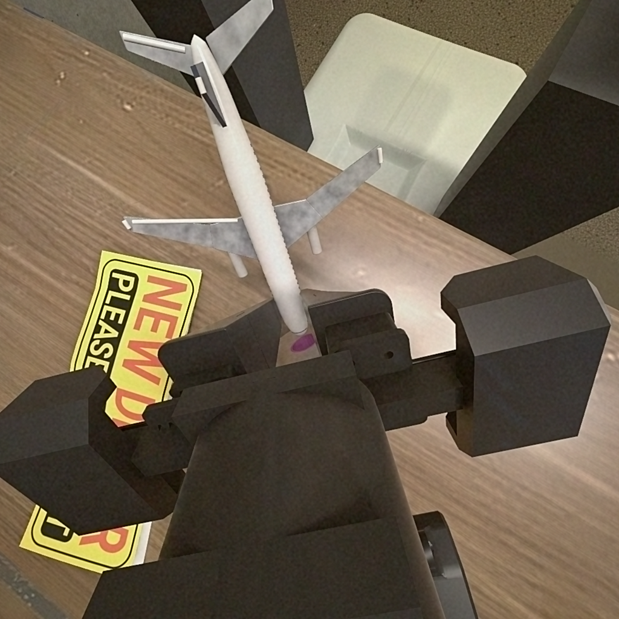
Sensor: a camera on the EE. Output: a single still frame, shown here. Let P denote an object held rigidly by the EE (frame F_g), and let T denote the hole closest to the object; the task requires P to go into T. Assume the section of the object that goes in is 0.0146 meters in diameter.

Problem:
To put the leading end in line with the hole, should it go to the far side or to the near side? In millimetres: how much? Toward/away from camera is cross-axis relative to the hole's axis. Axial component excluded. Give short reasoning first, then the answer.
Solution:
Leading end at (301, 334), hole at (305, 342)
Gap along the axis ≈ 4.1 mm
Pushed straight in, it lands at (304, 339)
Its miss has a component of 2.9 px to the far side
Scale that way ≈ 0.66 px/mm
Offset = 2.9 / 0.66 = 4.4 mm
=> 4.4 mm to the near side

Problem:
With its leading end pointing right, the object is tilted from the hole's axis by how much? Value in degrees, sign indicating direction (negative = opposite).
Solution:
-6

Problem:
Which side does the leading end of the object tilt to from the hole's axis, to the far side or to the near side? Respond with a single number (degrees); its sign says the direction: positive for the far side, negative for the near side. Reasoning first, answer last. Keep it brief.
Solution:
If it were straight, the object would be seen about 67° from end-on
It's seen about 50° from end-on
Its rear end leans 67 - 50 = 17° to the near side, so its leading end points to the far side
=> 17

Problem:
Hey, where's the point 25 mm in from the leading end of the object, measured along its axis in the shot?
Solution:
(289, 303)

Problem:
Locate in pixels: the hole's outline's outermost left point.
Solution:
(292, 349)

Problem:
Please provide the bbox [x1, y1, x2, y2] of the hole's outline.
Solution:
[292, 333, 317, 351]

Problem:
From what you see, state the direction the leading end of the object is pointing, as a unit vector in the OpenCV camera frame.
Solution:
[0.25, 0.77, 0.58]

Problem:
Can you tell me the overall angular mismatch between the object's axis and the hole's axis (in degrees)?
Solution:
18
